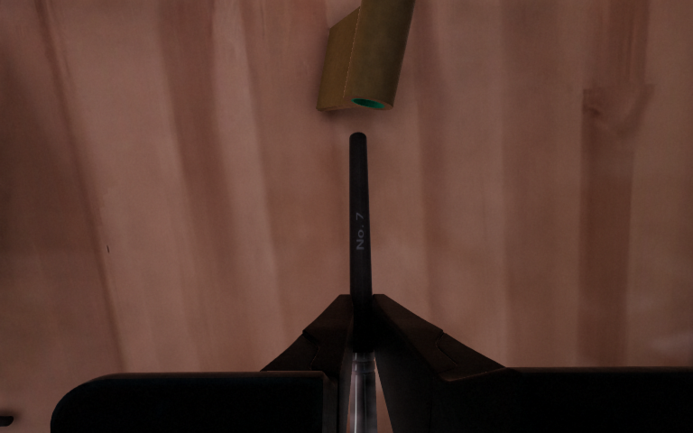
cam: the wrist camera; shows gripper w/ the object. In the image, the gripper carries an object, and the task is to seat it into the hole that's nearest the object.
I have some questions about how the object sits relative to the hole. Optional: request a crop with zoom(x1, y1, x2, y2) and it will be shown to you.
zoom(300, 90, 420, 210)
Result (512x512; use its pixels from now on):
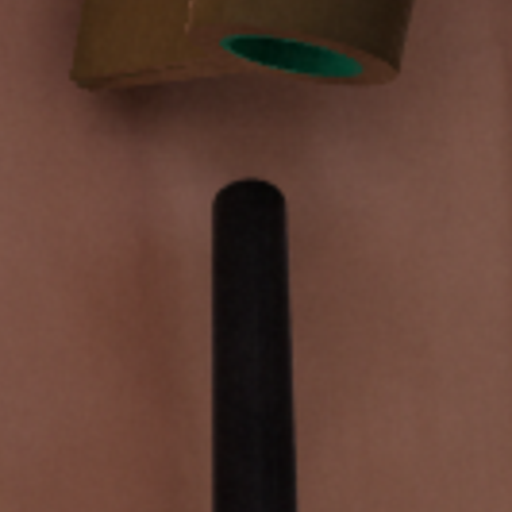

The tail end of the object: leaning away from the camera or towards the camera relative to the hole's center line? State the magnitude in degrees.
towards, 26°

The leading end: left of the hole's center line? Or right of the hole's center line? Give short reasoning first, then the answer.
Leading end at [248, 187], hole at [291, 56]
Gap along the axis ≈ 12.3 mm
Pushed straight in, it lands at [275, 54]
Its miss has a component of 16.7 px left
Scale that way ≈ 10.72 px/mm
Offset = 16.7 / 10.72 = 1.6 mm
Final answer: left

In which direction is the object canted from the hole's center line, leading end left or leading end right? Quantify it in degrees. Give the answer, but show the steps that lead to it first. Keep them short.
Leading end at [248, 187]
20 mm back along its center line: [252, 380]
If it were straight, that would be at [207, 395]
The difference has a component of 40.5 px right
At about 10.68 px/mm, that's 40.5 / 10.68 = 3.8 mm
Its tail end leans asin(3.8 / 20) = 11° that way, so its leading end points left
Final answer: left, 11°
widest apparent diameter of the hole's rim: 128 px
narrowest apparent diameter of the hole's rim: 28 px
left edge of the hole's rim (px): [228, 43]
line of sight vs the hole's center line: 78°
